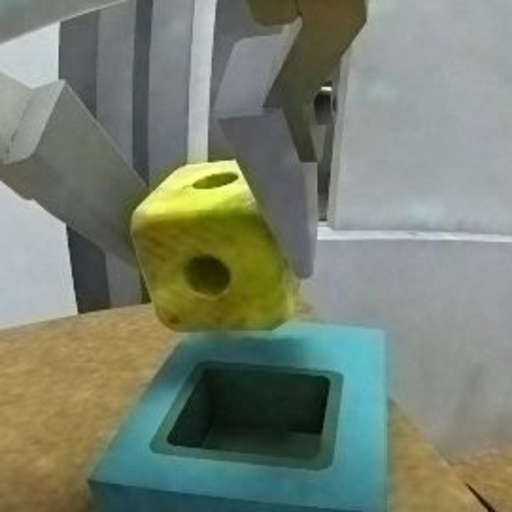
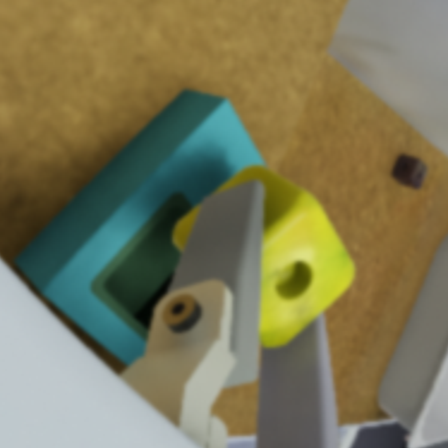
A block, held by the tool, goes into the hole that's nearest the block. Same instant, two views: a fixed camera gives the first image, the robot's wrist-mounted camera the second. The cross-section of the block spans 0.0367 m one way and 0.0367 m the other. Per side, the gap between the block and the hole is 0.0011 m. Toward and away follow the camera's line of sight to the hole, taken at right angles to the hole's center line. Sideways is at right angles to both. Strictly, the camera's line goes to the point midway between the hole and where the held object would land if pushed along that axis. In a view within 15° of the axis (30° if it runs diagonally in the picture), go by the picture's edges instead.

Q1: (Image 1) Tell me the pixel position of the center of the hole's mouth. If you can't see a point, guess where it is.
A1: (254, 407)
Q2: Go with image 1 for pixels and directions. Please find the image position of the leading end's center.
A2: (238, 297)
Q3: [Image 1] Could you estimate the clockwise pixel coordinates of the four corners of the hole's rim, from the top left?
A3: (206, 366), (331, 376), (317, 460), (163, 444)
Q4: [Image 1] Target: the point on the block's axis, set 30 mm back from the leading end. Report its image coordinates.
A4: (219, 203)
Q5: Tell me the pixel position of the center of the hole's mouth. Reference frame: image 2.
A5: (168, 275)
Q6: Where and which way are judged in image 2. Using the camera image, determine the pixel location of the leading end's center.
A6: (236, 231)
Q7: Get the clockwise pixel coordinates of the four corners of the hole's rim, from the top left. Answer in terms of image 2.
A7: (176, 201), (227, 267), (161, 342), (100, 285)
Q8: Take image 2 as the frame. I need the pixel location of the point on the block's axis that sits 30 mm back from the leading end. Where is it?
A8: (282, 271)
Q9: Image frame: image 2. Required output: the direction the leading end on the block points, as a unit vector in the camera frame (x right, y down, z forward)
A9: [-0.52, -0.30, 0.80]
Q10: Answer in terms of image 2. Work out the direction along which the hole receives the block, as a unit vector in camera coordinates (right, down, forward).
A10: [-0.70, -0.24, 0.67]
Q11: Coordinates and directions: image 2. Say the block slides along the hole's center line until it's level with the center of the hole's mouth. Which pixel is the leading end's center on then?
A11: (197, 213)
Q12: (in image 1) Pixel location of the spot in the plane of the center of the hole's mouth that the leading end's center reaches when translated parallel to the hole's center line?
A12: (240, 363)
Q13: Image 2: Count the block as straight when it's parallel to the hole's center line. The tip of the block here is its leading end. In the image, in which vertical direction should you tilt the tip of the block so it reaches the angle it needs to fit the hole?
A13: Down
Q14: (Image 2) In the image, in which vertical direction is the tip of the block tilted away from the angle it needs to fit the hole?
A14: Up
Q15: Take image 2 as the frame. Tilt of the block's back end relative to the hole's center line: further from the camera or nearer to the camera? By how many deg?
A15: Nearer, 10°
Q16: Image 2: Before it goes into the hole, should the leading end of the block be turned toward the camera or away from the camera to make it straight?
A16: toward
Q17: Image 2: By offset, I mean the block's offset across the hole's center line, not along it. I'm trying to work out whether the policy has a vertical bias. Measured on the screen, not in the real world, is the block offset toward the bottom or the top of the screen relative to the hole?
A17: Top
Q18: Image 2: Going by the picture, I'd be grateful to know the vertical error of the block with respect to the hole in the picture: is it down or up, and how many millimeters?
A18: Up, 24.8 mm
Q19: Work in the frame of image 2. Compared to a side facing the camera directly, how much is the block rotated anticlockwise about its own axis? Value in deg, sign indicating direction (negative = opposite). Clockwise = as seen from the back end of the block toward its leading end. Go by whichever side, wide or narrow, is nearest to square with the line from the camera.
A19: -11
